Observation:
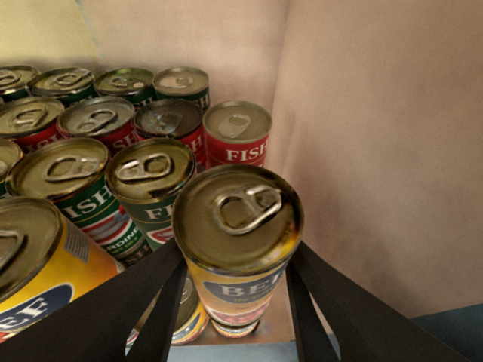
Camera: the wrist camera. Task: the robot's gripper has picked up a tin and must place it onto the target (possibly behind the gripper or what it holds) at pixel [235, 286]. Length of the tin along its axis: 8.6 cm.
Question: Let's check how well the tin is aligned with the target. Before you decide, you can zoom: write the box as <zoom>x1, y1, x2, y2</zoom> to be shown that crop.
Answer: <zoom>110, 162, 310, 362</zoom>
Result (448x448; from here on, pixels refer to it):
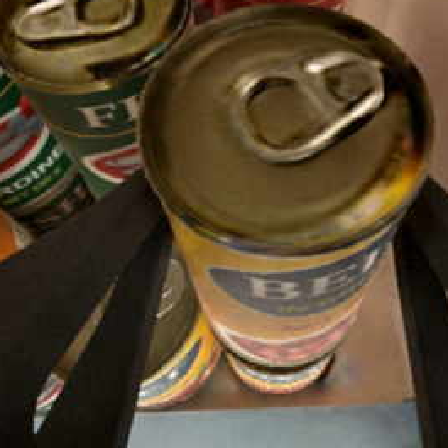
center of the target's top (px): [281, 278]
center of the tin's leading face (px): [282, 266]
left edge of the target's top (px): [200, 278]
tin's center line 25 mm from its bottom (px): [283, 234]
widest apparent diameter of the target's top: 175 px
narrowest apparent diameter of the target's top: 158 px
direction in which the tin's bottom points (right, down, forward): [-0.03, 0.68, 0.73]
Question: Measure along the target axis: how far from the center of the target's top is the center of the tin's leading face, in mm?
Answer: Unclear when looking along the axis: about 7 to 26 mm. A look from the side would settle it.
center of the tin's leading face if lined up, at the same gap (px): [281, 266]
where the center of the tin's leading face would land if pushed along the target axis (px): [281, 278]
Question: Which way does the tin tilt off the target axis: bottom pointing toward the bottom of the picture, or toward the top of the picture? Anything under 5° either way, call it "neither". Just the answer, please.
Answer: neither
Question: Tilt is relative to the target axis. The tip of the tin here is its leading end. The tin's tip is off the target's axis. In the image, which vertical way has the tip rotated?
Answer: Down
